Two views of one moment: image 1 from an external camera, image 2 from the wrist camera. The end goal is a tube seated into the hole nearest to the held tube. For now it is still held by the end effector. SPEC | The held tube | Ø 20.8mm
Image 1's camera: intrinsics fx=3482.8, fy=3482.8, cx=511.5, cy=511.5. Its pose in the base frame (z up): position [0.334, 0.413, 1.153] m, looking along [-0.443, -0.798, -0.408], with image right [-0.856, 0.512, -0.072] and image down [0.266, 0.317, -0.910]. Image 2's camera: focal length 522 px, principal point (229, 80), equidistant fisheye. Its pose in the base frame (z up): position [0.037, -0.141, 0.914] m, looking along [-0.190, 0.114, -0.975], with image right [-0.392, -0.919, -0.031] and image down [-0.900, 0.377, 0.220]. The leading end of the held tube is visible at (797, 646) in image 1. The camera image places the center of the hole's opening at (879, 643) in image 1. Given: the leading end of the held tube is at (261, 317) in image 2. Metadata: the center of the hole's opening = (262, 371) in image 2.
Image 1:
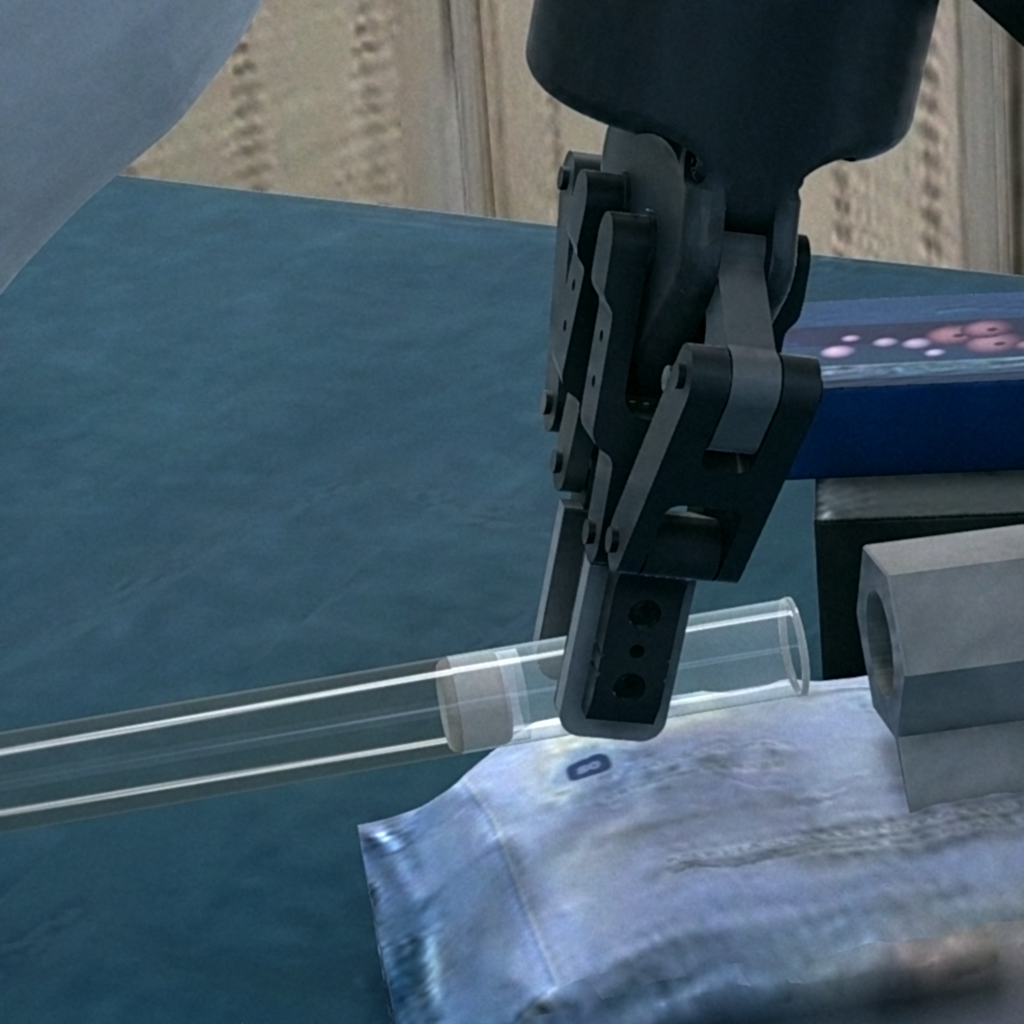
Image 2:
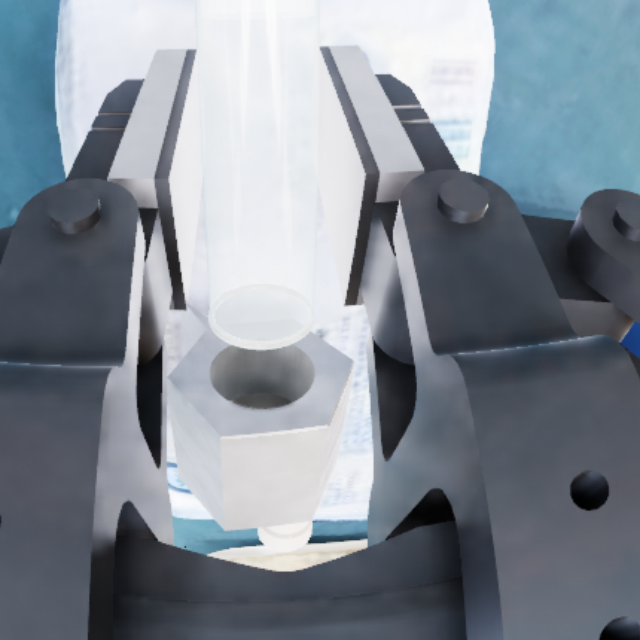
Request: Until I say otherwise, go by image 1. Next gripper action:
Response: Tilt the tube's tail end 2° up in the image, pivoting on its leading end. Shift the tube 1.6 mm down in the image and 1.3 mm away from the camera. Then slide it straight in.
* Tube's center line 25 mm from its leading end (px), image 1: (678, 666)
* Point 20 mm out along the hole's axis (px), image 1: (784, 656)
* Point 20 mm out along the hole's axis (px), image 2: (264, 300)
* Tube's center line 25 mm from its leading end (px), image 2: (260, 203)
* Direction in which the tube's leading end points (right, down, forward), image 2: [0.03, 0.98, 0.19]
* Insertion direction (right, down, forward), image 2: [0.02, 0.98, 0.22]
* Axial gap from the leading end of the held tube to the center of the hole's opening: 17.3 mm
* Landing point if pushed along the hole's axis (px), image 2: (260, 377)
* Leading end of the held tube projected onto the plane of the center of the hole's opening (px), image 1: (880, 635)

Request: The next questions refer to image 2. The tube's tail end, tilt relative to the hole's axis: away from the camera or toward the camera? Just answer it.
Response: Away

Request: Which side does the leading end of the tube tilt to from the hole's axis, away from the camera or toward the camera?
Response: Toward
